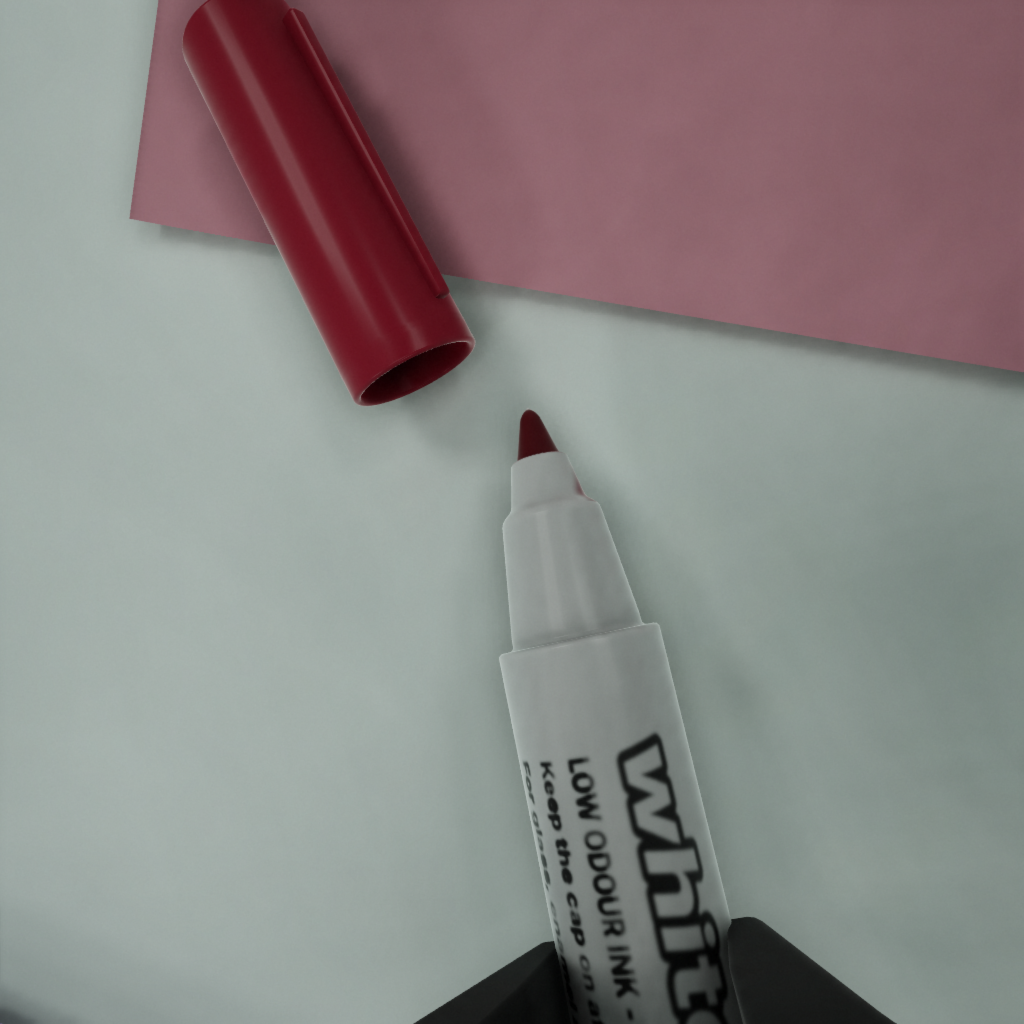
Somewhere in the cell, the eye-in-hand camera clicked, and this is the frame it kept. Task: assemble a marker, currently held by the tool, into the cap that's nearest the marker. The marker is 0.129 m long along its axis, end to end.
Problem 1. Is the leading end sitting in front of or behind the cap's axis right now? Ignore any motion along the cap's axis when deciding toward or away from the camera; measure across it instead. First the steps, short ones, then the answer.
Leading end at [527, 407], cap at [416, 374]
Gap along the axis ≈ 9.9 mm
Pushed straight in, it lands at [484, 326]
Its miss has a component of 10.5 px toward the viewer
Scale that way ≈ 2.28 px/mm
Offset = 10.5 / 2.28 = 4.6 mm
Final answer: In front
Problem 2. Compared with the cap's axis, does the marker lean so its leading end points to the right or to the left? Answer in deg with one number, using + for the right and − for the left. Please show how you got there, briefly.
Leading end at [527, 407]
50 mm back along its center line: [635, 904]
If it were straight, that would be at [743, 819]
The difference has a component of 131.4 px to the left
At about 9.94 px/mm, that's 131.4 / 9.94 = 13.2 mm
Its back end leans asin(13.2 / 50) = 15° that way, so its leading end points to the right
Final answer: +15
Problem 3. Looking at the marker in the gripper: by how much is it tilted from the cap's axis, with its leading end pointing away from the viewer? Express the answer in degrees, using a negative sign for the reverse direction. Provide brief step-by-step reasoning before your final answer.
If it were straight, the marker would be seen about 83° from end-on
It's seen about 71° from end-on
Its back end leans 83 - 71 = 12° toward the viewer, so its leading end points away from the viewer
Final answer: +12
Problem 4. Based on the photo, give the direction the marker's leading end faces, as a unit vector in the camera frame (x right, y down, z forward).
[-0.20, -0.96, 0.20]
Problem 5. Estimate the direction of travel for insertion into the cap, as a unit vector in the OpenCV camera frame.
[-0.46, -0.89, 0.01]
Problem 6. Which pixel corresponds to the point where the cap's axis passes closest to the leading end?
[456, 450]
